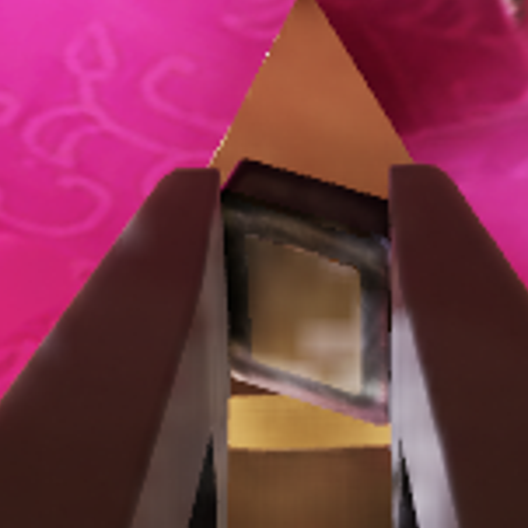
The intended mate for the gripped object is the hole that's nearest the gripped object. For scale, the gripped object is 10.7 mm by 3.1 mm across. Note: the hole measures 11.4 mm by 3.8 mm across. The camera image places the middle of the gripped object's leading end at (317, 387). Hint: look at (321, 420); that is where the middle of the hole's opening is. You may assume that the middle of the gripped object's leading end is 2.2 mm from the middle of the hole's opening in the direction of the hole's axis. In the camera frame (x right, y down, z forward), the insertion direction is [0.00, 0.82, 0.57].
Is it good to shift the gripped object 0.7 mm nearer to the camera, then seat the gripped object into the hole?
Not yet. Twist the gripped object 25° anticlockwise, as seen from its rear end. Then make that move, and push it straight in.

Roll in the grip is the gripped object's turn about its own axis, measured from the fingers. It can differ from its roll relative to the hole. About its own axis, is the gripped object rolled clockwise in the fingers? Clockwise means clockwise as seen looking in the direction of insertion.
yes
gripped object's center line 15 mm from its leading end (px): (312, 207)
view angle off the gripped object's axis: 40°
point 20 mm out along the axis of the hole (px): (317, 185)
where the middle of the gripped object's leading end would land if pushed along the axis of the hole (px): (317, 410)
